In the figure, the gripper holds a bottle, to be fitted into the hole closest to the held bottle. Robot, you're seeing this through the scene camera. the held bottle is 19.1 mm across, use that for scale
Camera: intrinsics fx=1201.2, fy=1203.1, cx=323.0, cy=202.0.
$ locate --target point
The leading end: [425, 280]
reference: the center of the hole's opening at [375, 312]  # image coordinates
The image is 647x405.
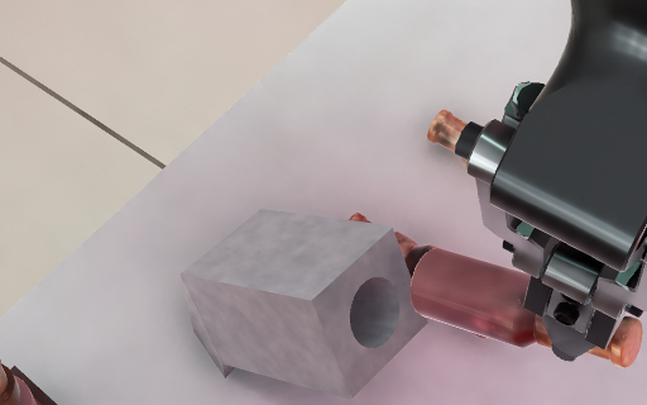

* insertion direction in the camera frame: [-0.69, -0.08, 0.72]
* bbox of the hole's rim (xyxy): [350, 276, 399, 348]
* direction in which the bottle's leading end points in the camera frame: [-0.80, -0.22, 0.55]
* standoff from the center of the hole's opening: 16.0 mm
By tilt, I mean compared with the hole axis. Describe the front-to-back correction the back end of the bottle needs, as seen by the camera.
Leaning toward the camera
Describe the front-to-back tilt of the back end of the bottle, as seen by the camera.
Leaning away from the camera
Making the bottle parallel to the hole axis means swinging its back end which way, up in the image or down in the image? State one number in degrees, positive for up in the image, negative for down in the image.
6
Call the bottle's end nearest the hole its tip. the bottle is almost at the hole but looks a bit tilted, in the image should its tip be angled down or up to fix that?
its tip should be angled down.
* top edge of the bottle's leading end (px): [435, 246]
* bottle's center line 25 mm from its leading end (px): [508, 304]
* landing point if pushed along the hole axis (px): [382, 272]
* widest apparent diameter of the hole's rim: 72 px
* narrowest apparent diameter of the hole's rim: 48 px
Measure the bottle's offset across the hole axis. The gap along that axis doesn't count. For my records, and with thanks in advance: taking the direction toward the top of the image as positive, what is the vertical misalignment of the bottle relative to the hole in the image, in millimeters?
+11.3 mm
